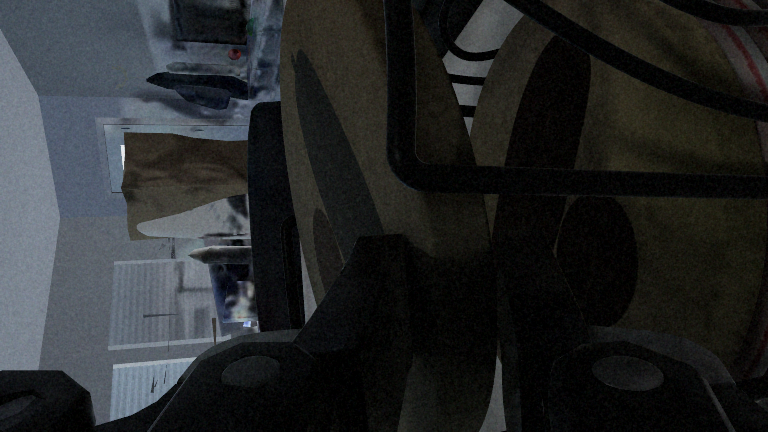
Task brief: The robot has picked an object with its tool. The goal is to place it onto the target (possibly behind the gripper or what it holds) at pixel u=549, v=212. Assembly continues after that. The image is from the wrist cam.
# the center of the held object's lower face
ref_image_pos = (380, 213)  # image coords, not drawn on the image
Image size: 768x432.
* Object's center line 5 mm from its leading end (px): (357, 218)
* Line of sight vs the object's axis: 73°
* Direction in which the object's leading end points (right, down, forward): [0.93, -0.19, 0.30]
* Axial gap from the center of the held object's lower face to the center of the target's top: 40.5 mm
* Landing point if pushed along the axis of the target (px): (549, 208)
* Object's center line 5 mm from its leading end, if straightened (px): (357, 214)
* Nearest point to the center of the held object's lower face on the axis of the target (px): (380, 217)

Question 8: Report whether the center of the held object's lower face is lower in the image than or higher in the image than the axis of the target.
Higher

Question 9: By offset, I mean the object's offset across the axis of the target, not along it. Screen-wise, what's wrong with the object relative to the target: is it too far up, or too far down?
It's too far up on the screen.

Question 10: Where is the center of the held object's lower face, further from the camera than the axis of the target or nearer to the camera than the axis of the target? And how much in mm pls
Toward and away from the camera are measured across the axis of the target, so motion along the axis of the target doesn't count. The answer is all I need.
0.0 mm

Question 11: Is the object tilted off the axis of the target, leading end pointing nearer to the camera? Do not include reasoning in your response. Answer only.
No

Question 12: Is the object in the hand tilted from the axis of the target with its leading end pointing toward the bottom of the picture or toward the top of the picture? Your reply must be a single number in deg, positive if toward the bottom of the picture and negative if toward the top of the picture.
-9

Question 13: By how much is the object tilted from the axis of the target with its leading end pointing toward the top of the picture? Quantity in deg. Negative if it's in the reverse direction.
9
